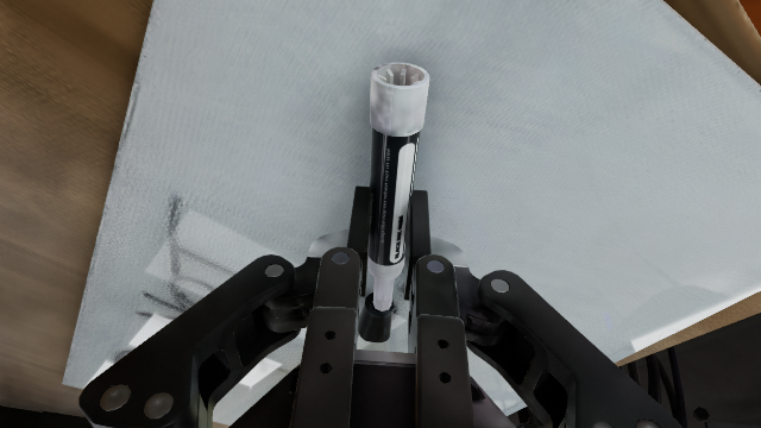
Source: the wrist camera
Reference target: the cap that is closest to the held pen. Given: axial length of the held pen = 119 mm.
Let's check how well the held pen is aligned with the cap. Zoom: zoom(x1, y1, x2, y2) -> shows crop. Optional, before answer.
zoom(320, 240, 440, 360)
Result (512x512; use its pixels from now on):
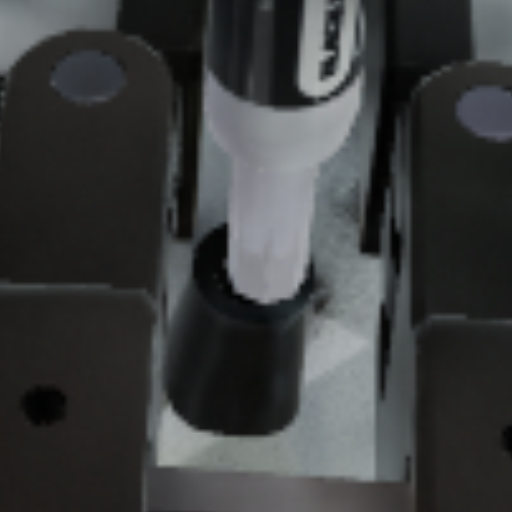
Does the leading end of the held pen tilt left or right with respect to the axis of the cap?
right
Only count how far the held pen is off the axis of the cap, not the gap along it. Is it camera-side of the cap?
Yes.
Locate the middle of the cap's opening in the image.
(254, 270)
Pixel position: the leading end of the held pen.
(266, 271)
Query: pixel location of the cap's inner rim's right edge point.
(294, 280)
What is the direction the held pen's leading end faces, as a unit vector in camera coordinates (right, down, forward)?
[-0.04, 0.73, 0.68]
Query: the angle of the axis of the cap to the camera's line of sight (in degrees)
36 deg
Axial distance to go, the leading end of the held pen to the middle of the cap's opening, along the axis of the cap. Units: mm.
10.0 mm
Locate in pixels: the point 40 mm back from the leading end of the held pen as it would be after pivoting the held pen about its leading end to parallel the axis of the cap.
(325, 40)
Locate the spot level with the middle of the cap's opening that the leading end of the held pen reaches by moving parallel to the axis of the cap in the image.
(253, 320)
